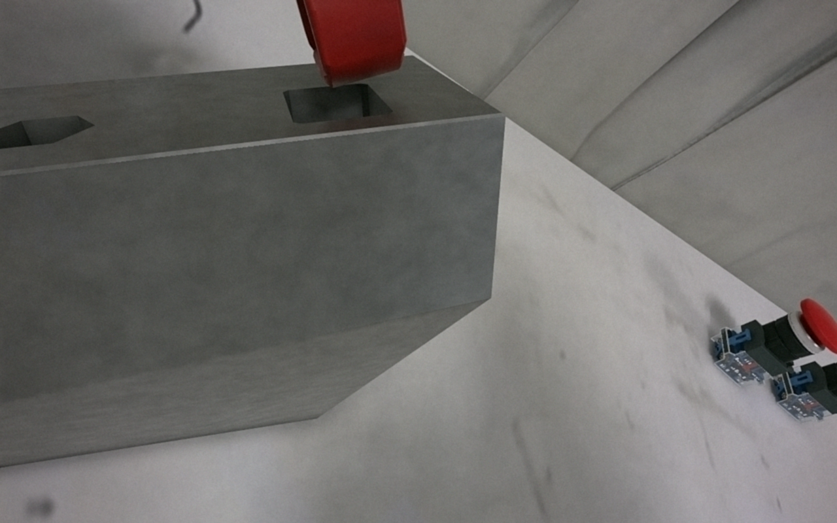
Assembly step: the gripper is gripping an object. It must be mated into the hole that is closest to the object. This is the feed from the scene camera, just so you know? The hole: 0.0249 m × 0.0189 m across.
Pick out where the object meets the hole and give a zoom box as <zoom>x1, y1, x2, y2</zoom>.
<zoom>210, 0, 540, 330</zoom>
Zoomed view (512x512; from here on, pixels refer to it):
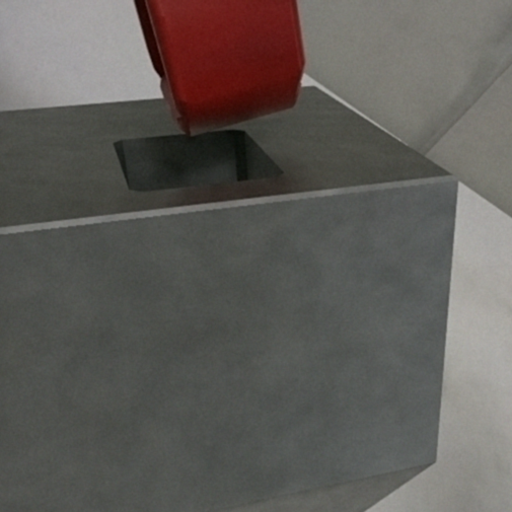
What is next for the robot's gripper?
Tilt the object's back end 9° to the right and 9° away from the viewer, pivoting on its leading end. Shift the object 5.9 mm to the left and 1.2 mm toward the viewer. Then guide it straight in.
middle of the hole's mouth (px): (193, 156)
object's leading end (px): (234, 109)
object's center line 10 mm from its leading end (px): (215, 28)
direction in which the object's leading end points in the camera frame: [0.14, 0.72, 0.67]
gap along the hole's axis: 5.4 mm
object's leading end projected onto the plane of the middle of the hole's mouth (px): (237, 152)
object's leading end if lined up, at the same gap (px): (188, 113)
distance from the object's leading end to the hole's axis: 6.0 mm
